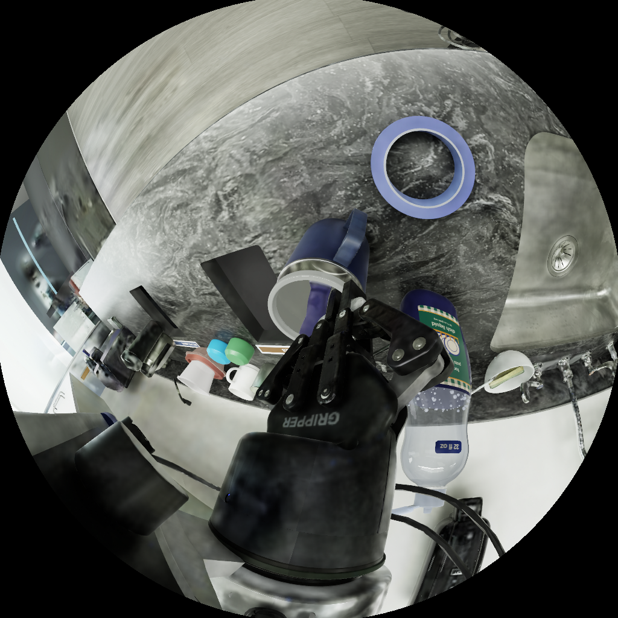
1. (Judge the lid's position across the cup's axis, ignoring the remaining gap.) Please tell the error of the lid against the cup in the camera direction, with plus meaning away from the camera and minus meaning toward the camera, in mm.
+6.2 mm
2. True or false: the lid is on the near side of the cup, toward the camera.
False
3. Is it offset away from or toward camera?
Away
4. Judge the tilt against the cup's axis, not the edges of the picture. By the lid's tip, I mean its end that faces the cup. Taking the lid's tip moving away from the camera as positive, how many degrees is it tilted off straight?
5.0°
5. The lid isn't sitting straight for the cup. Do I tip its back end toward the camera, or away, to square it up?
Away
